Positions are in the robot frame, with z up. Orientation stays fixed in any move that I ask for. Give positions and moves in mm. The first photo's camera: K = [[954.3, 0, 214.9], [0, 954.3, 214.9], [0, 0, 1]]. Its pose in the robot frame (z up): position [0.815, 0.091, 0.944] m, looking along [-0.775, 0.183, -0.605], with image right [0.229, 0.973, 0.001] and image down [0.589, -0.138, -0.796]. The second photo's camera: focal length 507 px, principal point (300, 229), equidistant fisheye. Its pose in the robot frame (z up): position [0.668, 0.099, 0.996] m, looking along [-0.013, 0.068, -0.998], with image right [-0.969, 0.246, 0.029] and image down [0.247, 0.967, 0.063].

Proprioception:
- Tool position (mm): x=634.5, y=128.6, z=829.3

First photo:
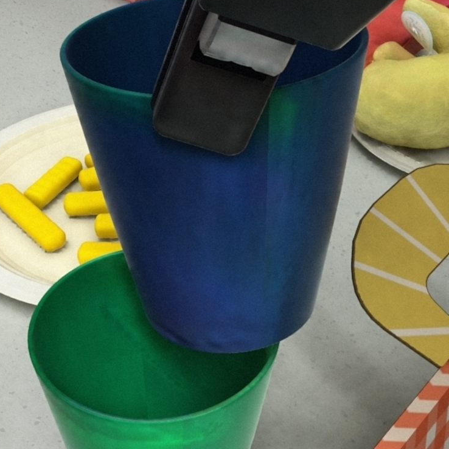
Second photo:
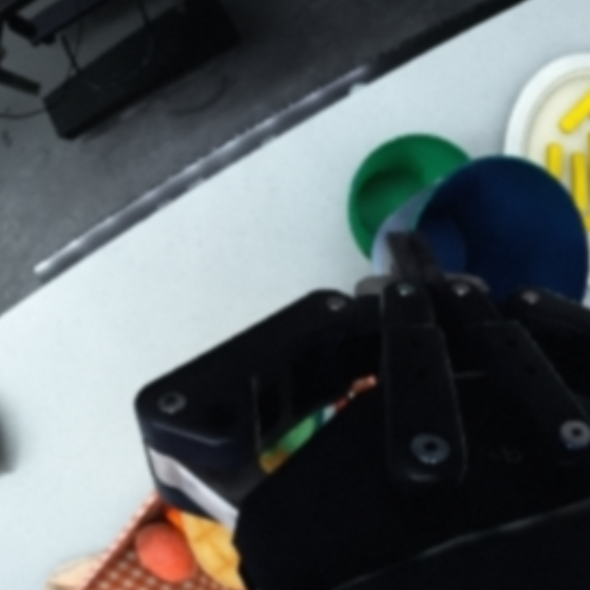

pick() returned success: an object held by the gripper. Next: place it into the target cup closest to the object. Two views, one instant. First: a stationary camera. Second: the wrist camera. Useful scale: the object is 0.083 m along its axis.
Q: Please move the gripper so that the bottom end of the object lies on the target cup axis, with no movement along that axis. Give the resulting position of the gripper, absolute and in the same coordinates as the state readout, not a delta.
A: x=625.0, y=106.9, z=829.3
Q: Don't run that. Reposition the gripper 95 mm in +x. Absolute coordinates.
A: x=729.5, y=128.6, z=829.3
